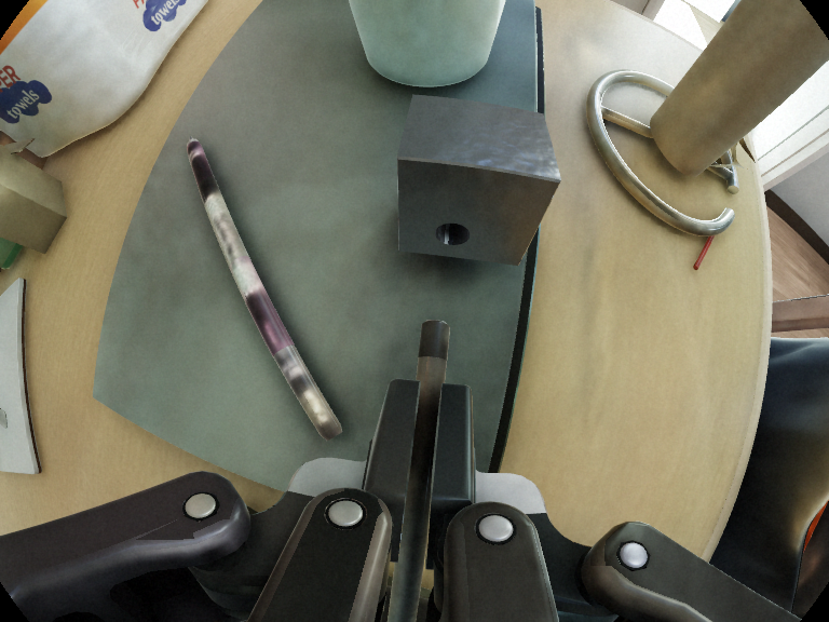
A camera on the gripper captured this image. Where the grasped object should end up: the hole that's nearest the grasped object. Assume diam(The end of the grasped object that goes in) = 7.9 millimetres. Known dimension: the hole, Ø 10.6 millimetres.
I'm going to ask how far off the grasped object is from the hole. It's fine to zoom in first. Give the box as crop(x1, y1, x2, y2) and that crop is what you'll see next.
crop(350, 150, 620, 420)
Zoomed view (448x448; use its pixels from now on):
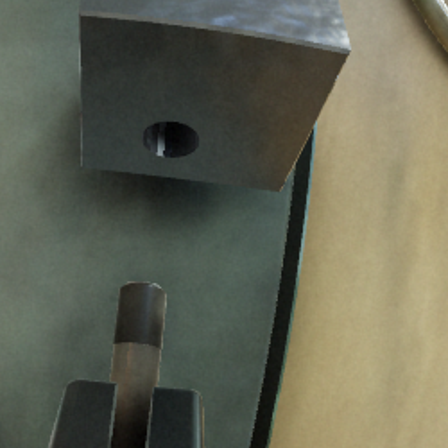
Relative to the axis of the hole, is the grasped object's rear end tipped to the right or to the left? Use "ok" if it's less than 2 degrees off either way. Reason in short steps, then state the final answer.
Leading end at (143, 286)
20 mm back along its center line: (131, 407)
If it were straight, that would be at (131, 405)
The difference has a component of 0.1 px to the right
At about 6.46 px/mm, that's 0.1 / 6.46 = 0.0 mm
Its rear end leans asin(0.0 / 20) = 0° that way
Answer: ok
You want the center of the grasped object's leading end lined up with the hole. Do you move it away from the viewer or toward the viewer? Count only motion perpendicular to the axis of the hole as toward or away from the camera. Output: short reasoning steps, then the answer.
Leading end at (143, 286), hole at (170, 140)
Gap along the axis ≈ 27.5 mm
Pushed straight in, it lands at (155, 152)
Its miss has a component of 13.9 px away from the viewer
Scale that way ≈ 3.29 px/mm
Offset = 13.9 / 3.29 = 4.2 mm
Answer: Toward
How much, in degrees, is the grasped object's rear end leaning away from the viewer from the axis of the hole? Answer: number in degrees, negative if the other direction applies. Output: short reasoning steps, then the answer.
Leading end at (143, 286)
20 mm back along its center line: (131, 407)
If it were straight, that would be at (131, 405)
The difference has a component of 3.0 px away from the viewer
At about 1.27 px/mm, that's 3.0 / 1.27 = 2.4 mm
Its rear end leans asin(2.4 / 20) = 7° that way, so its leading end points toward the viewer
Answer: 7
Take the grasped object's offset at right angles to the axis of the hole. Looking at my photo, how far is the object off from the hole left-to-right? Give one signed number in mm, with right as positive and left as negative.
-2.6 mm
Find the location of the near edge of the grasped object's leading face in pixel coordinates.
(143, 279)
